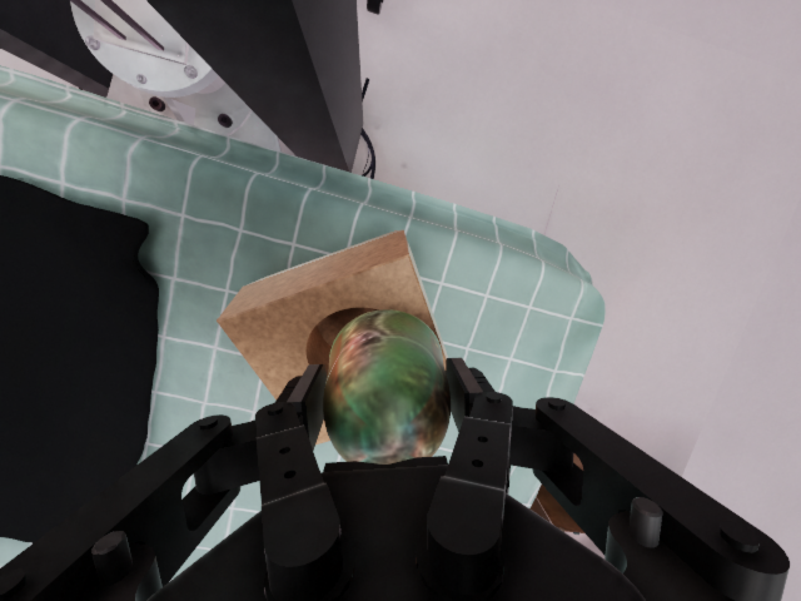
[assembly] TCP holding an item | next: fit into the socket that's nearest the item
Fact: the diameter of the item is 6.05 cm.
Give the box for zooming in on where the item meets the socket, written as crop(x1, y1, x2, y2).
crop(200, 240, 550, 590)
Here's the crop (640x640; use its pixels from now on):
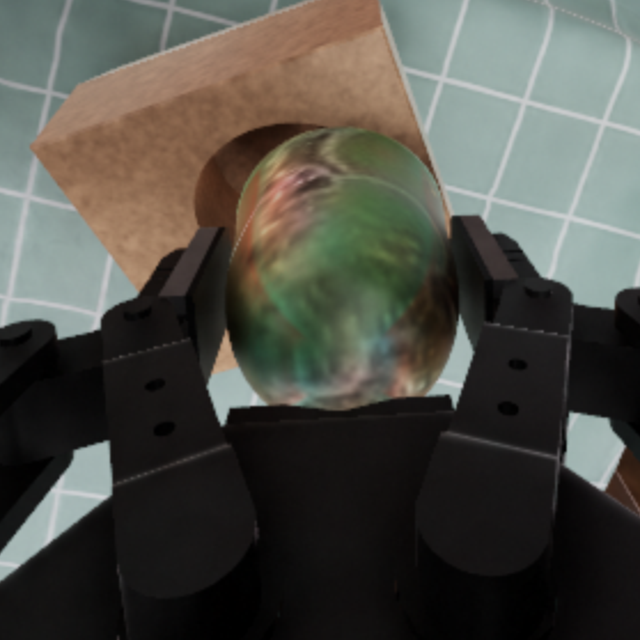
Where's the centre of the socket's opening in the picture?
[296, 208]
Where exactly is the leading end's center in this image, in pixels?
[341, 224]
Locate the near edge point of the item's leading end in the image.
[344, 125]
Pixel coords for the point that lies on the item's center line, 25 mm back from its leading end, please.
[342, 267]
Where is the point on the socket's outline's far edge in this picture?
[296, 282]
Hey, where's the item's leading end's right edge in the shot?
[443, 225]
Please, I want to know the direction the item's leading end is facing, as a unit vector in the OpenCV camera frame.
[-0.05, -0.25, 0.97]
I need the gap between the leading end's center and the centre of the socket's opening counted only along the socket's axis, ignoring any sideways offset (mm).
9.0
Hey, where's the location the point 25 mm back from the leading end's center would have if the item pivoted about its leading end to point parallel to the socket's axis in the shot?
[343, 287]
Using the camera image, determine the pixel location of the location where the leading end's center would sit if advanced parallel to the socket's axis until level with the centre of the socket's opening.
[340, 205]
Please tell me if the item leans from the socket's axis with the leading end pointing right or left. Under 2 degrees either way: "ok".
ok
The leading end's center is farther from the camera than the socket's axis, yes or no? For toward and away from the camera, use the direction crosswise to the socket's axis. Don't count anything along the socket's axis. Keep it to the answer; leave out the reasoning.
No
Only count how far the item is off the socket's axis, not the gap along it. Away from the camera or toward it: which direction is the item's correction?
Away from the camera.
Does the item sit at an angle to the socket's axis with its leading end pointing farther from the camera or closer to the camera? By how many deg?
15 degrees farther
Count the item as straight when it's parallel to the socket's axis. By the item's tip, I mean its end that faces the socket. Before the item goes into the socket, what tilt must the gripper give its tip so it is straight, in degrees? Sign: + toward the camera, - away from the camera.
+15°
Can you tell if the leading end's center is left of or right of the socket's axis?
Right
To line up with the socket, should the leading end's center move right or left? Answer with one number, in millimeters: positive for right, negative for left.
-13.6
